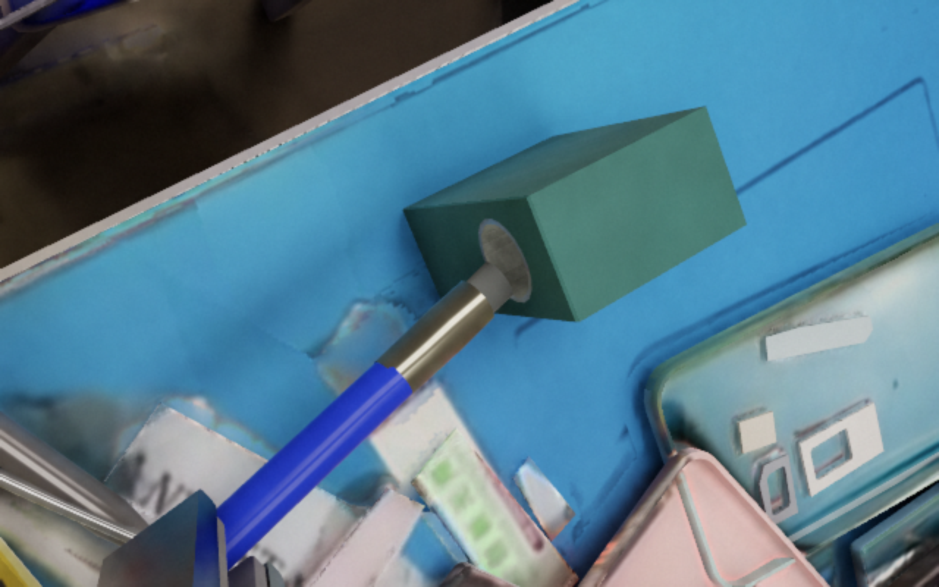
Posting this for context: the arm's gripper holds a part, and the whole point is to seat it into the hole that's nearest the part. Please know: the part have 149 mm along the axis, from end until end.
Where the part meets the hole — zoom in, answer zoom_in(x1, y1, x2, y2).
zoom_in(310, 160, 550, 400)
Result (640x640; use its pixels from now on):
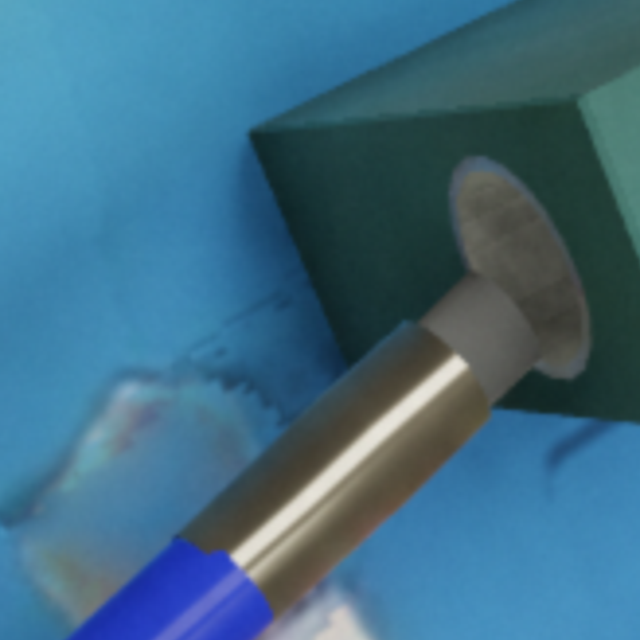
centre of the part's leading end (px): x=504, y=316
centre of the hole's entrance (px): x=518, y=269
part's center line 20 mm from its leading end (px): x=302, y=506
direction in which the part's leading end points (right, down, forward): [0.69, -0.64, 0.33]
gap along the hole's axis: 0.3 cm
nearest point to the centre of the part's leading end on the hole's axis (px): x=484, y=287
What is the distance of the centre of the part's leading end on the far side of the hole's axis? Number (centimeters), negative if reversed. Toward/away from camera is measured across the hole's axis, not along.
-0.1
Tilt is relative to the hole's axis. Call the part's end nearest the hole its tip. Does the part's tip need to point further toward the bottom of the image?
Yes
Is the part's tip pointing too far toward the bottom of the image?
No
